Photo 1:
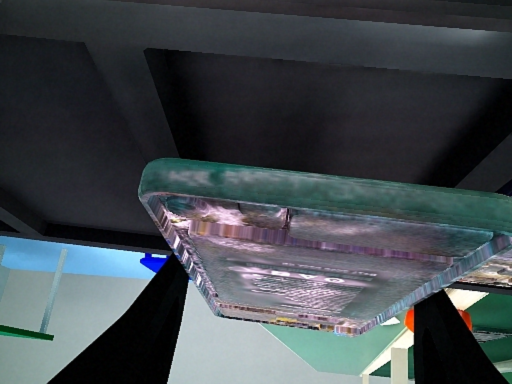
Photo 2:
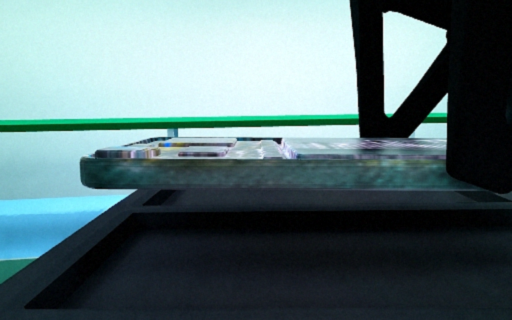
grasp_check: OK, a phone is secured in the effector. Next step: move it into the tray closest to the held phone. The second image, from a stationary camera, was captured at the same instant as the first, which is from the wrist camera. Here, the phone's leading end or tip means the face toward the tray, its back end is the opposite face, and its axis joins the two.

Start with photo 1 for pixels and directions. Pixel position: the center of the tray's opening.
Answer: [304, 209]
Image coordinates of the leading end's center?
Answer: [300, 274]
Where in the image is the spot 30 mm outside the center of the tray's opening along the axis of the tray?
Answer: [299, 287]
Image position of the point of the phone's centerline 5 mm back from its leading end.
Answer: [299, 288]
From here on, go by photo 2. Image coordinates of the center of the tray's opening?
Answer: [354, 246]
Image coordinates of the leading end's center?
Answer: [373, 168]
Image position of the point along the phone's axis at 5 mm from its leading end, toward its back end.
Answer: [374, 153]
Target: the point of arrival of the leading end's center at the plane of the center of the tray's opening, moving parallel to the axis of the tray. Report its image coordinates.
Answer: [371, 245]
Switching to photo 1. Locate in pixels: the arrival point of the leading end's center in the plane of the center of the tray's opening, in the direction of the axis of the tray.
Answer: [305, 203]
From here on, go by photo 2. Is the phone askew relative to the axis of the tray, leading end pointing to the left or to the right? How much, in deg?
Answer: left, 1°
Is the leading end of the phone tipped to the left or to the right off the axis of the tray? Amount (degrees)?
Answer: left, 1°
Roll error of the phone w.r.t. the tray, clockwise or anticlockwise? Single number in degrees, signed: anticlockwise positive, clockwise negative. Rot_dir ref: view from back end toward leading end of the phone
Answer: 1
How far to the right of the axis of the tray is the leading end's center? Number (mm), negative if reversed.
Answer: 5.4
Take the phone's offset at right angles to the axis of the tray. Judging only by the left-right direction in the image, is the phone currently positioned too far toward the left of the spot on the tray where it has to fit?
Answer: No
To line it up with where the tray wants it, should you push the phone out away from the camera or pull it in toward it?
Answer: Pull in
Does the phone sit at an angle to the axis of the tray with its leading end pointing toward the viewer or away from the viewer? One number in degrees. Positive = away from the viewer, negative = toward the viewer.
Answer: -1
